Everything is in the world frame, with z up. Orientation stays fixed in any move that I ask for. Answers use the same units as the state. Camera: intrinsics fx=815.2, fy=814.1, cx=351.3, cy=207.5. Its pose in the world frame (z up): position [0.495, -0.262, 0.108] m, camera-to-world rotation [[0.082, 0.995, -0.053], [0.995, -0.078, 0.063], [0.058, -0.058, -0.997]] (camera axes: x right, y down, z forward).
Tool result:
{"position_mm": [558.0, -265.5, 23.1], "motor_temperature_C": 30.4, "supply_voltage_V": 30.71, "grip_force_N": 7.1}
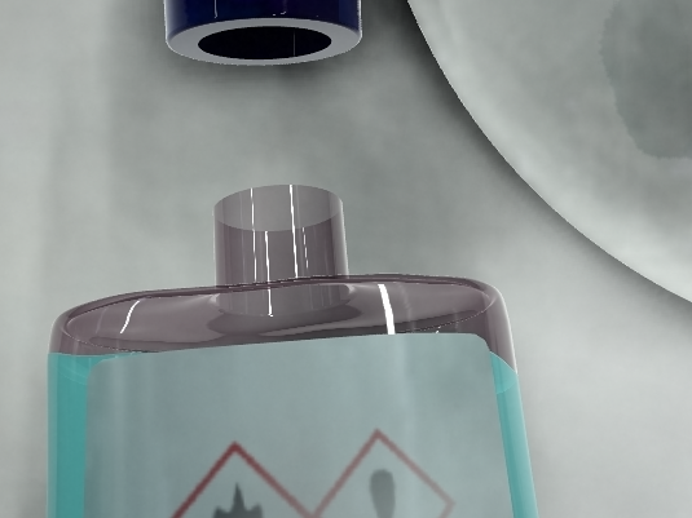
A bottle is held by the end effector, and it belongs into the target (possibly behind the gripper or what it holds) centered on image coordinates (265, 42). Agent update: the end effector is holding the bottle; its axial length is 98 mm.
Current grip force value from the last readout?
7.1 N
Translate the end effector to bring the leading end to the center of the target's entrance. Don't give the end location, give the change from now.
[-19.1, 0.1, 2.6]
